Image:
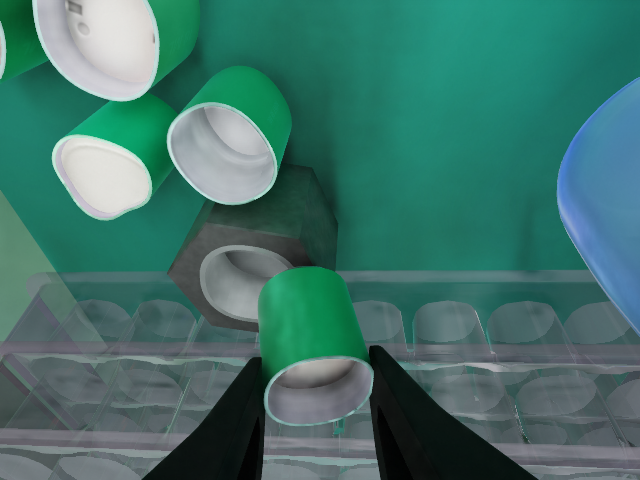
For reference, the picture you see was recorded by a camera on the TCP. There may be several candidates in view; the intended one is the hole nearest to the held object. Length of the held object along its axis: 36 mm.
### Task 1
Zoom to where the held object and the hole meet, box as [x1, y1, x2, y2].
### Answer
[170, 150, 480, 460]
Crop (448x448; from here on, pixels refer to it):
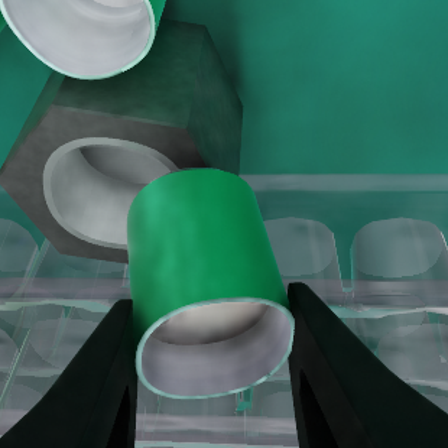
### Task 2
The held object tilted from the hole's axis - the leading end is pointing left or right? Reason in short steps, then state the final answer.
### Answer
Leading end at [189, 208]
30 mm back along its center line: [211, 325]
If it were straight, that would be at [171, 329]
The difference has a component of 38.1 px right
At about 5.46 px/mm, that's 38.1 / 5.46 = 7.0 mm
Its rear end leans asin(7.0 / 30) = 13° that way, so its leading end points left
Answer: left
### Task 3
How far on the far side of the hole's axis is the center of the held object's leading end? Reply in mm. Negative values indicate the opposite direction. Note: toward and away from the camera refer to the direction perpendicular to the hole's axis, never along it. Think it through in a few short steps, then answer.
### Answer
Leading end at [189, 208], hole at [116, 198]
Gap along the axis ≈ 2.9 mm
Pushed straight in, it lands at [191, 198]
Its miss has a component of 14.9 px toward the camera
Scale that way ≈ 3.01 px/mm
Offset = 14.9 / 3.01 = 5.0 mm
Answer: -5.0
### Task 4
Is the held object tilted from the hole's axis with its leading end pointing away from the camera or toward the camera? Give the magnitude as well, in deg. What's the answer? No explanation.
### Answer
4° away
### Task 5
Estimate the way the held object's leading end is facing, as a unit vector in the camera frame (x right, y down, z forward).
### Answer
[-0.17, -0.61, 0.77]
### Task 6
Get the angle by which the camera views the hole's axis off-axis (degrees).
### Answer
48
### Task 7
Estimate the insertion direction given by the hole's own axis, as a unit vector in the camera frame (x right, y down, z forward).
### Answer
[0.07, -0.63, 0.77]
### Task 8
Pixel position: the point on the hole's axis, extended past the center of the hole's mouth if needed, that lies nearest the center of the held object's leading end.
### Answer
[113, 207]
